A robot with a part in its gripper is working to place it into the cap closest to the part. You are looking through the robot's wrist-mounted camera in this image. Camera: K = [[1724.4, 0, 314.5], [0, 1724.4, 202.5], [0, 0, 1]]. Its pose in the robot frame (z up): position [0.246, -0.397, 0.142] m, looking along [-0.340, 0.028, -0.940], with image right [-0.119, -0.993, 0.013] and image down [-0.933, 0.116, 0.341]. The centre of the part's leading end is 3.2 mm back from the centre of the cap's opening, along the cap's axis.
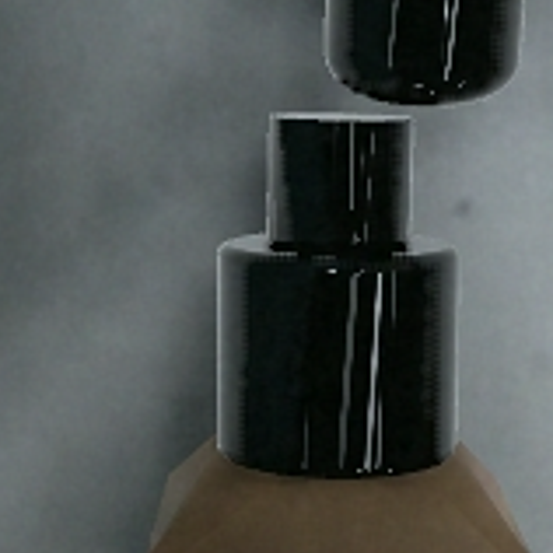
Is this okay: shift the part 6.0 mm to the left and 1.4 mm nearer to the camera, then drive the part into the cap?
No. That move goes the wrong way. Swing the part's back end 15° further from the camera, pivoting on its leading end. Shift the part 6.0 mm to the right and 1.4 mm nearer to the camera. Then guide it straight in.
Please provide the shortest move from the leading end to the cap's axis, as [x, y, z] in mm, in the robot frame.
[-0.9, -5.9, 1.7]
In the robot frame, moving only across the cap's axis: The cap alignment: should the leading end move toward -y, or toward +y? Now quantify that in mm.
-y, 5.9 mm
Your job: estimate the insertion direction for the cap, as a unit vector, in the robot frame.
[0.99, -0.14, 0.01]
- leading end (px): (341, 116)
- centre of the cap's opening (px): (420, 84)
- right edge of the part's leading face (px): (414, 116)
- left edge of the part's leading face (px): (268, 115)
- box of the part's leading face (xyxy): [269, 112, 414, 119]
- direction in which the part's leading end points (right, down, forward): [0.01, -1.00, -0.10]
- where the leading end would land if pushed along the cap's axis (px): (342, 76)
